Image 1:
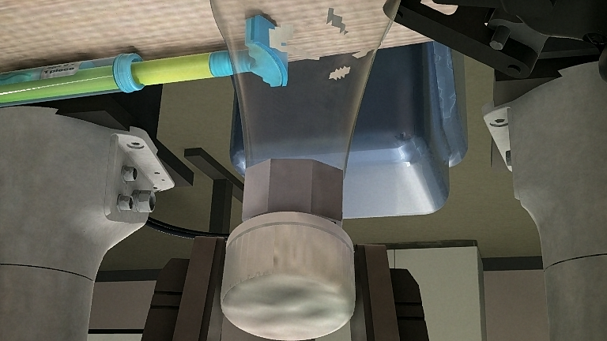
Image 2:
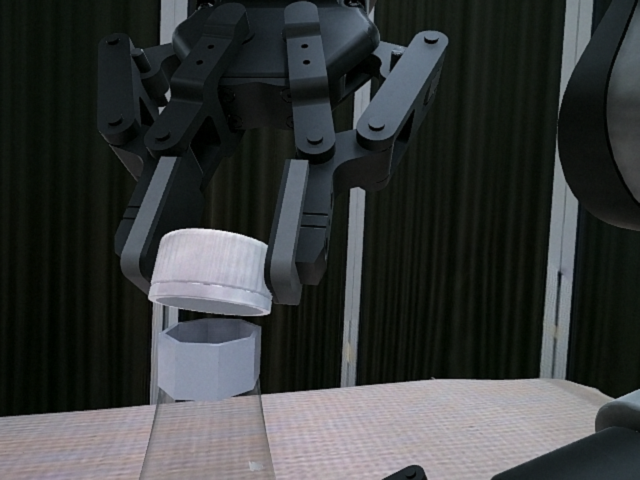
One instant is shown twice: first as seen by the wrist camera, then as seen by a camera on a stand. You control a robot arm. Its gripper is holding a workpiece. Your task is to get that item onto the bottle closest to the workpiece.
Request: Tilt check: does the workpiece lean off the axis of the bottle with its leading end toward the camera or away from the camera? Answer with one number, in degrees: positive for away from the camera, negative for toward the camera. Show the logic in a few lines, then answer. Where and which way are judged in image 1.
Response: If it were straight, the workpiece would be seen about 76° from end-on
It's seen about 55° from end-on
Its back end leans 76 - 55 = 21° toward the camera, so its leading end points away from the camera
So: 21
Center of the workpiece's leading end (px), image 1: (289, 250)
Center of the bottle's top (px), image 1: (293, 226)
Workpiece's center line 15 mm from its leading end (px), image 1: (287, 303)
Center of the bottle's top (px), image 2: (212, 330)
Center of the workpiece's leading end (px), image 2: (211, 307)
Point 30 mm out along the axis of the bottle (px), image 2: (216, 217)
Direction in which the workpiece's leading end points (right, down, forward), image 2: [-0.08, 0.95, -0.32]
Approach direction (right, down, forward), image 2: [-0.04, 1.00, 0.04]
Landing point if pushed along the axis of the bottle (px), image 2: (210, 329)
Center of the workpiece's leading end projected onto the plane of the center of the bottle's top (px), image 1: (290, 226)
